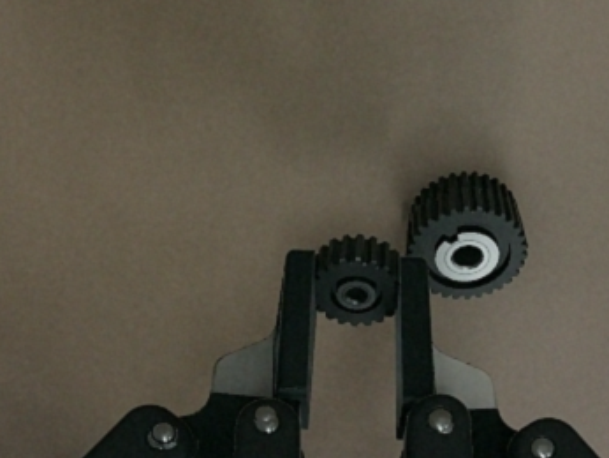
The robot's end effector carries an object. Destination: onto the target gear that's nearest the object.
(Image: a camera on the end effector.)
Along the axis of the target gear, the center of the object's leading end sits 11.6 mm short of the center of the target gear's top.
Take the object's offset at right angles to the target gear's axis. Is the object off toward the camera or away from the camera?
toward the camera

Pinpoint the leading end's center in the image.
(358, 268)

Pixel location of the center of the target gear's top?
(467, 258)

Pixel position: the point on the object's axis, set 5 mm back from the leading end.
(357, 282)

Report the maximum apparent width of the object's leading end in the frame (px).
92 px

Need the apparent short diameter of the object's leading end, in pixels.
68 px

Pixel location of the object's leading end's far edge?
(360, 301)

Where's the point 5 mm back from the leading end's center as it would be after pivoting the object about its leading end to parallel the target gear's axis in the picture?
(356, 282)

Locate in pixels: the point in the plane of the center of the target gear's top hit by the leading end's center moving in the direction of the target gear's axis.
(361, 239)

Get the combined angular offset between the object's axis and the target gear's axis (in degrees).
2 deg
